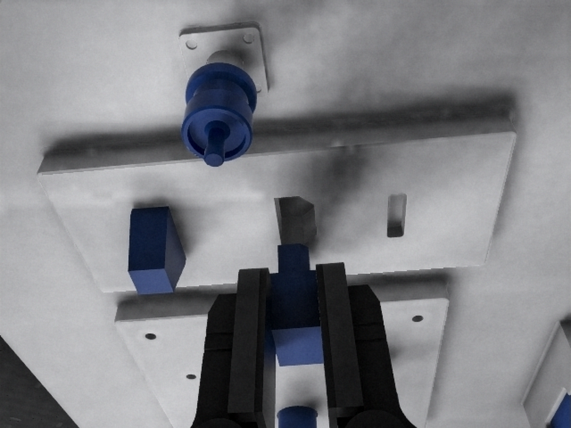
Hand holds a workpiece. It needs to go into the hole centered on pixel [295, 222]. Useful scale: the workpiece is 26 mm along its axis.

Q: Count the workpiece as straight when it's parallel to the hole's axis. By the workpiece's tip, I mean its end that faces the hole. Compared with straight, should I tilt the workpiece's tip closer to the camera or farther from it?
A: Farther from the camera.
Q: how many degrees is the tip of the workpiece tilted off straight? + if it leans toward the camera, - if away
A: +6°
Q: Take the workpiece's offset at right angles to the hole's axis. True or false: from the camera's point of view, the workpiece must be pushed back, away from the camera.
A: False
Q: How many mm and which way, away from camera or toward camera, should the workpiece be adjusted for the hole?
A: 10.4 mm toward the camera.
